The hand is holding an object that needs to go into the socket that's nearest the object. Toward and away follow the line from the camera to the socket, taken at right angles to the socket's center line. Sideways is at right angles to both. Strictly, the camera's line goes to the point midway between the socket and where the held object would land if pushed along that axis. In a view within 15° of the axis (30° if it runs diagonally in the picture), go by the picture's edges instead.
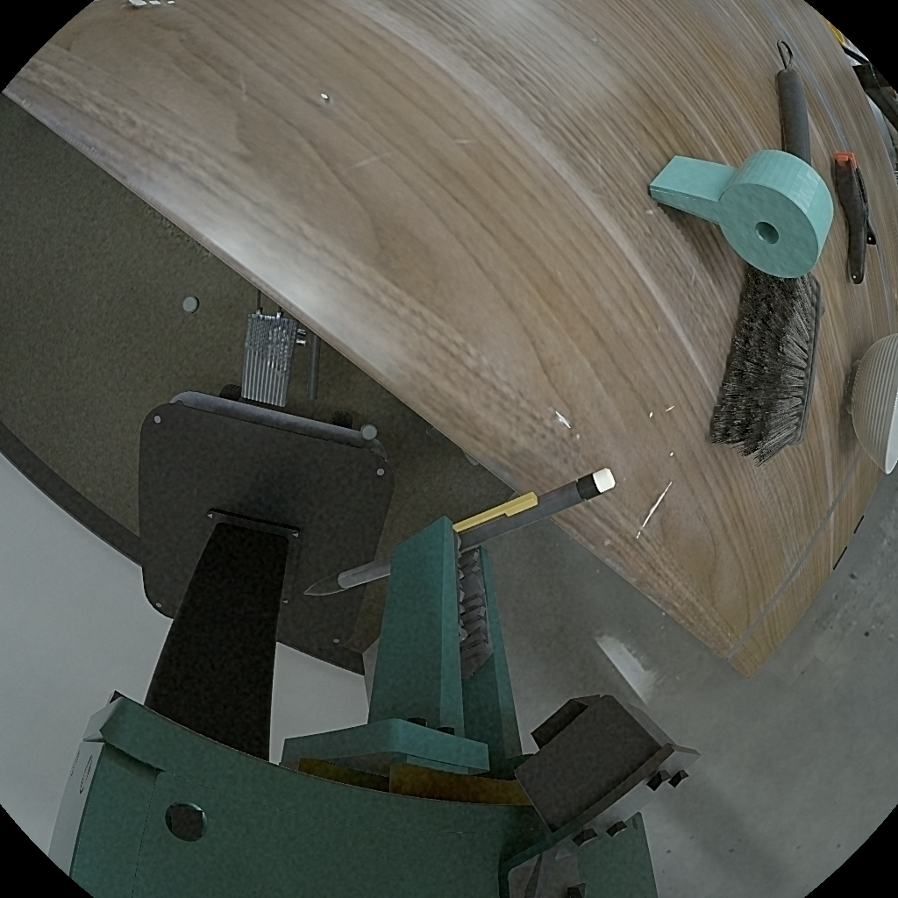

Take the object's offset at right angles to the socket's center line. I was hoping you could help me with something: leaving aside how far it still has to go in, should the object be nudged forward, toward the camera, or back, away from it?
forward
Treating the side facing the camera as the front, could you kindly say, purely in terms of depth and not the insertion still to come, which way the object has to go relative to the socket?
Toward the front
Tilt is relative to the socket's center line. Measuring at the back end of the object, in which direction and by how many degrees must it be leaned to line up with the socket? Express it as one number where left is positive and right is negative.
-26.6°
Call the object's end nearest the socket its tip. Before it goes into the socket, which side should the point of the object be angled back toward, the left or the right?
It should be angled back toward the left.
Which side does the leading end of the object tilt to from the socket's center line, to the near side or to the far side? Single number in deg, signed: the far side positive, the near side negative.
-14.5
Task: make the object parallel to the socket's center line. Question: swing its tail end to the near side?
yes
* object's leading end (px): [611, 476]
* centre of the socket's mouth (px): [766, 232]
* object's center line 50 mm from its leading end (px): [476, 533]
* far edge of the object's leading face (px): [613, 476]
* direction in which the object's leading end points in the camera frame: [0.79, -0.42, -0.44]
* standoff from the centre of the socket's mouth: 116.9 mm
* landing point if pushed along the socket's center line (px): [769, 238]
